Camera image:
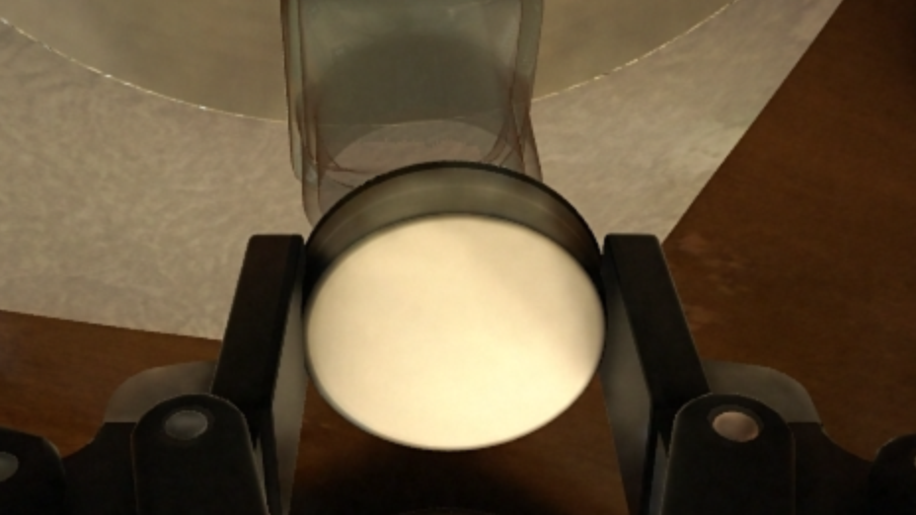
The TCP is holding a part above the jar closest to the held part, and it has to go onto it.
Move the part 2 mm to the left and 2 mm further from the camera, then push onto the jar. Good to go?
No. Tilt the part's back end 2.4 degrees to the right and 15.3 degrees further from the camera, pivoting on its leading end. Then make that move, and guide it straight on.
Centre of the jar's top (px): (422, 194)
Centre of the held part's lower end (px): (449, 290)
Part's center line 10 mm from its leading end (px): (452, 334)
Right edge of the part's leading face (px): (604, 276)
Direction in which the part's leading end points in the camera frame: [0.00, -0.55, 0.84]
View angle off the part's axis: 37.1 degrees
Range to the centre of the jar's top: 18.3 cm
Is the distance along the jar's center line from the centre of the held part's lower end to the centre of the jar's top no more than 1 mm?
No
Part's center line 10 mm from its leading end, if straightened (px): (457, 347)
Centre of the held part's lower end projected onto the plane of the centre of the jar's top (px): (436, 184)
